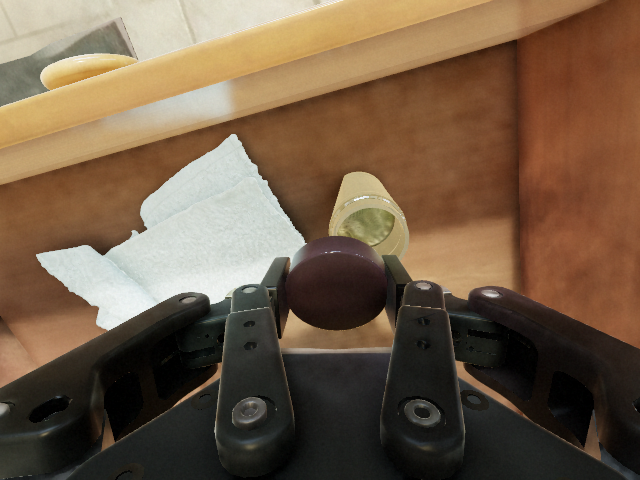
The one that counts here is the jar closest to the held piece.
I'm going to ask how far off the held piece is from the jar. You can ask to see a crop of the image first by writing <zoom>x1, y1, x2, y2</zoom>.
<zoom>160, 120, 420, 380</zoom>
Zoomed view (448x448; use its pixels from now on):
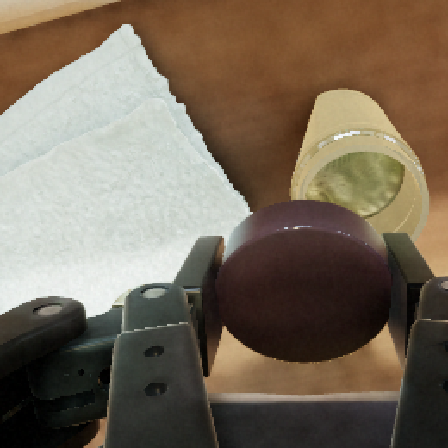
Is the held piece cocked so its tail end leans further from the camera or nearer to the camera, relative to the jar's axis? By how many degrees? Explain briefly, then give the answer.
If it were straight, the held piece would be seen about 28° from end-on
It's seen about 39° from end-on
Its tail end leans 39 - 28 = 11° further from the camera, so its leading end points nearer to the camera
Answer: 11 deg further
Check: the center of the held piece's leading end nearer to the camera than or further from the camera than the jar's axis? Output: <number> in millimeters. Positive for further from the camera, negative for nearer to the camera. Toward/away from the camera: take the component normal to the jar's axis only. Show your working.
Leading end at (303, 270), jar at (362, 208)
Gap along the axis ≈ 20.5 mm
Pushed straight on, it lands at (303, 238)
Its miss has a component of 21.9 px further from the camera
Scale that way ≈ 3.13 px/mm
Offset = 21.9 / 3.13 = 7.0 mm
Answer: 7.0
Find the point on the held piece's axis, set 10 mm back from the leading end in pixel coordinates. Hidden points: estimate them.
(304, 296)
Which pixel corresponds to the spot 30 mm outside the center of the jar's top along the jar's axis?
(375, 254)
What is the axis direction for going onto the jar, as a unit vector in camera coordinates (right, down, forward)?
[0.05, -0.36, 0.93]
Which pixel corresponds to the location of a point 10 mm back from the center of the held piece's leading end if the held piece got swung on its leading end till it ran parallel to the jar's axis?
(303, 290)
